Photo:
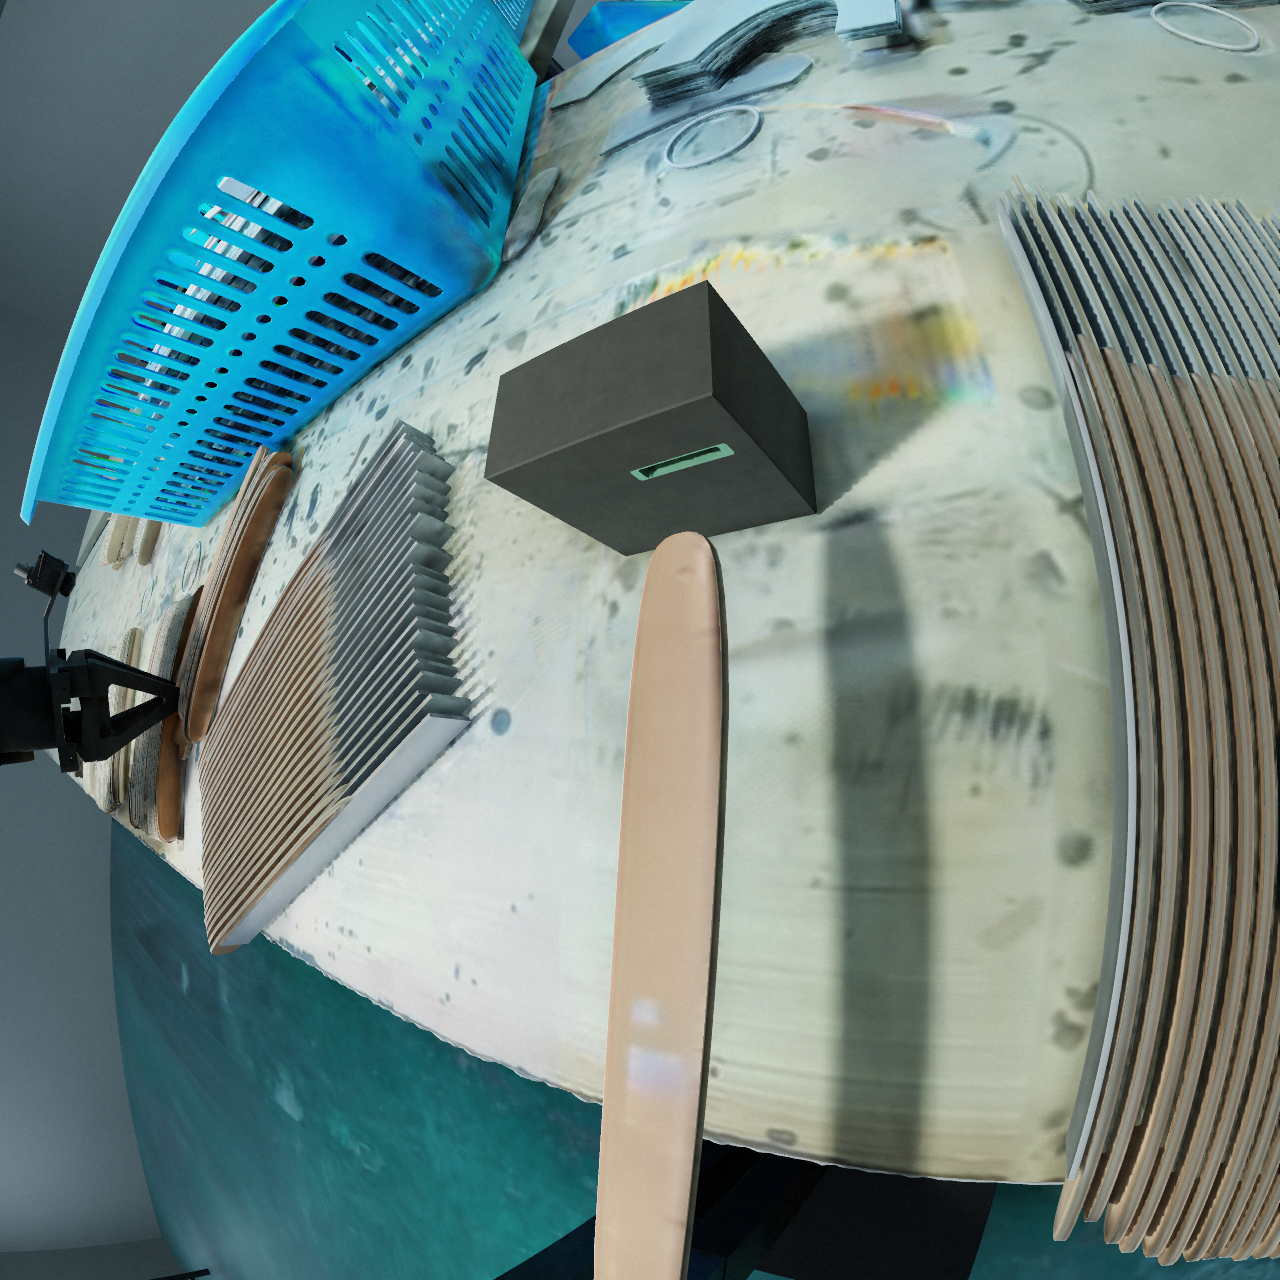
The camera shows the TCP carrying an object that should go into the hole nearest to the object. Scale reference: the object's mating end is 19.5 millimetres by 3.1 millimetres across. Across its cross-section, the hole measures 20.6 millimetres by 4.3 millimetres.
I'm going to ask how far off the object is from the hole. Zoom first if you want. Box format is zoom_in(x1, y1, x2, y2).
zoom_in(400, 310, 1050, 960)
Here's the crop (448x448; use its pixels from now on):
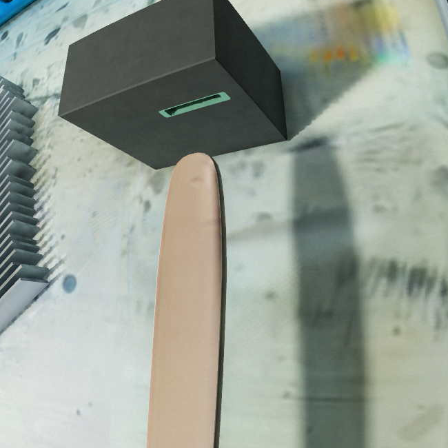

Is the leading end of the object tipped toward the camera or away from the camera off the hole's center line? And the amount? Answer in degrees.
away, 3 deg

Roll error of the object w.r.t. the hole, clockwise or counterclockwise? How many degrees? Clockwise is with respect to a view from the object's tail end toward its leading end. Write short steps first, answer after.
Across its leading end, its midline runs from [181, 158] to [210, 152]
Matched to the hole, that would run from [181, 159] to [210, 152]
So it's rolled about 2° clockwise
=> clockwise, 2 deg

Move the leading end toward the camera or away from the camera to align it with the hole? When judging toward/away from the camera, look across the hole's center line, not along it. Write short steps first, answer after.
Leading end at [195, 155], hole at [193, 105]
Gap along the axis ≈ 17.0 mm
Pushed straight in, it lands at [195, 108]
Its miss has a component of 3.6 px away from the camera
Scale that way ≈ 1.55 px/mm
Offset = 3.6 / 1.55 = 2.3 mm
=> toward

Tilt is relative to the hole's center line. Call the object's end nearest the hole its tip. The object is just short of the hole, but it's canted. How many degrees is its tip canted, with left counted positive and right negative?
-2°

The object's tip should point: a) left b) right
a
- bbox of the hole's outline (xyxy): [163, 93, 224, 115]
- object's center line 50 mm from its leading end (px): [189, 317]
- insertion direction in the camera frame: [0.03, -0.97, 0.26]
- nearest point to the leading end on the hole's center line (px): [193, 152]
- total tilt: 4 deg
